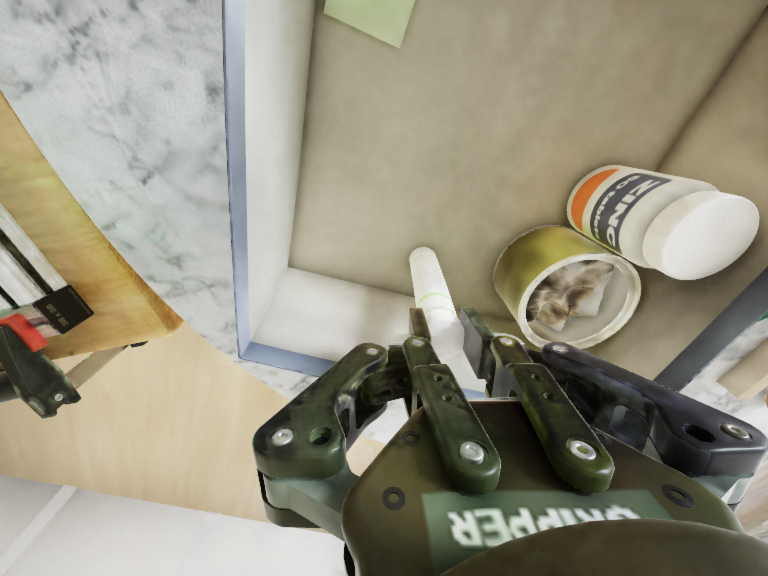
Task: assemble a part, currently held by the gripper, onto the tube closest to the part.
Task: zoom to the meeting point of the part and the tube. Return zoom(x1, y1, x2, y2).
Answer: zoom(380, 260, 480, 360)
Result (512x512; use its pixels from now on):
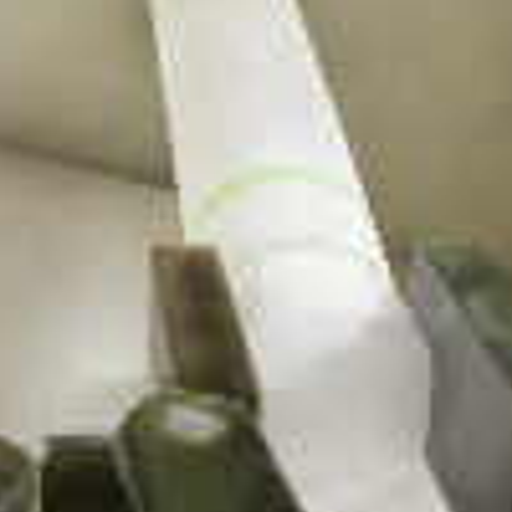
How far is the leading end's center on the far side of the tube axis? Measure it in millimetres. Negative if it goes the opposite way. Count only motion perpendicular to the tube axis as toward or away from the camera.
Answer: -2.8
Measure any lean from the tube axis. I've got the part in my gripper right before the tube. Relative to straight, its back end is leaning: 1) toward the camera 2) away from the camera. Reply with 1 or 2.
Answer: 1
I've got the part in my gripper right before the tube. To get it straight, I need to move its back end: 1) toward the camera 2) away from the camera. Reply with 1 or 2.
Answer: 2
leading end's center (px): [302, 350]
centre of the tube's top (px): [296, 315]
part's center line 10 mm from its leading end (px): [317, 388]
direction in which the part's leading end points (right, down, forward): [0.01, -0.27, 0.96]
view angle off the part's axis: 25°
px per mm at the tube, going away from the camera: 6.8
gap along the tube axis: 10.6 mm
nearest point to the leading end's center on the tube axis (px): [310, 369]
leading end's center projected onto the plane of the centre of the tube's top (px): [288, 296]
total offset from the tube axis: 2.8 mm
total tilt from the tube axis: 13°
